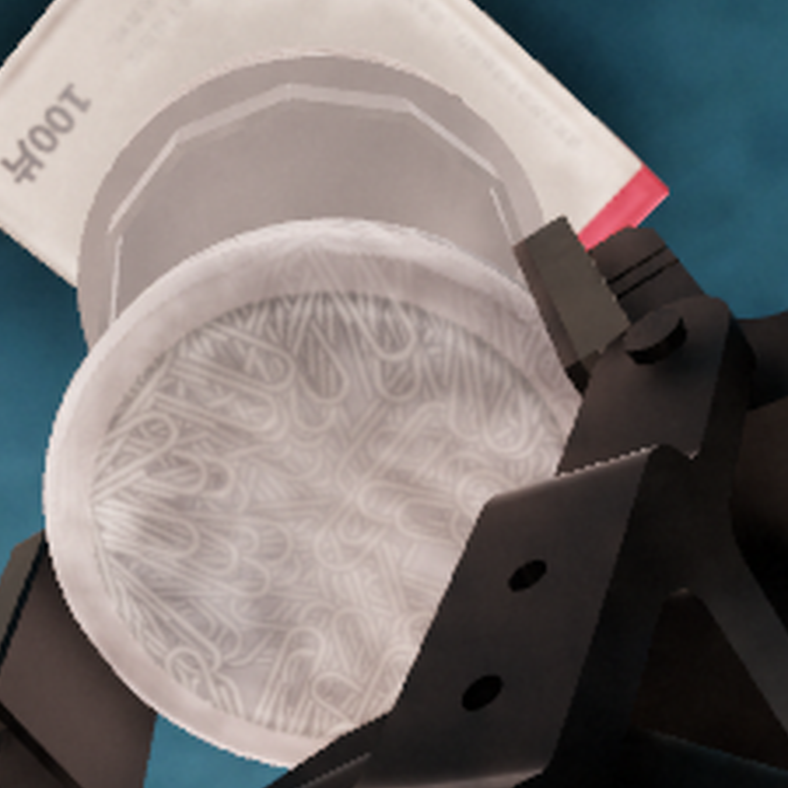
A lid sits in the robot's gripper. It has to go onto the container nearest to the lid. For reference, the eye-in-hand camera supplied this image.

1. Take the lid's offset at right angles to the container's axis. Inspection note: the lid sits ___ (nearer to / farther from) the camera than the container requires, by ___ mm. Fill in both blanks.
Farther from, 11.1 mm
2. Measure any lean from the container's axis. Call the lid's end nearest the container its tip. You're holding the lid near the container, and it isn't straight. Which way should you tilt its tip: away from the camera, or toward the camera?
toward
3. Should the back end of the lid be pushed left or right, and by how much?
Right, 6.1°
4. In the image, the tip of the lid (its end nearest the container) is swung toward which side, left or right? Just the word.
right
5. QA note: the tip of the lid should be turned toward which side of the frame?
Left
